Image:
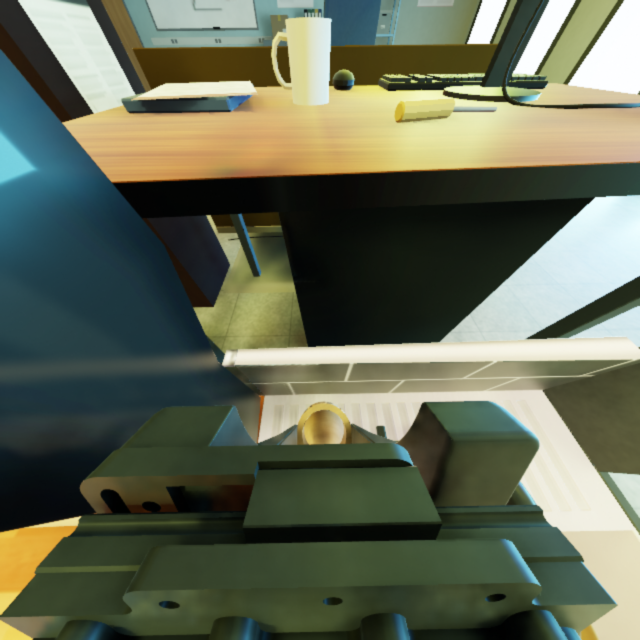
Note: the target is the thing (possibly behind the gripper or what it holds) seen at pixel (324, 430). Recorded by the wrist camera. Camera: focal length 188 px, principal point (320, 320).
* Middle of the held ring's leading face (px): (324, 429)
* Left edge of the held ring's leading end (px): (298, 429)
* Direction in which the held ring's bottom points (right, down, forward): [0.01, 0.32, 0.95]
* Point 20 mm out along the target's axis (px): (324, 428)
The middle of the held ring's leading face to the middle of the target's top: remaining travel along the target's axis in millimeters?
Hard to tell when looking along the axis: about 1 to 21 mm. A look from the side would settle it.
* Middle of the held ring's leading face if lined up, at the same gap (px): (324, 428)
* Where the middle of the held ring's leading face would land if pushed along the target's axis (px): (323, 430)
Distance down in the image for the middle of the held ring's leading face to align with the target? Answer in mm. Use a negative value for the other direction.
-0.3
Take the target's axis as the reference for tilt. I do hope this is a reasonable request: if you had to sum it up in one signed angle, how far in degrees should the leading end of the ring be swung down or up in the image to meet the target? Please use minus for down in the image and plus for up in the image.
-16.3°
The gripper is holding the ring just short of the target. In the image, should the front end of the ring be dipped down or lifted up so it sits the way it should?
down
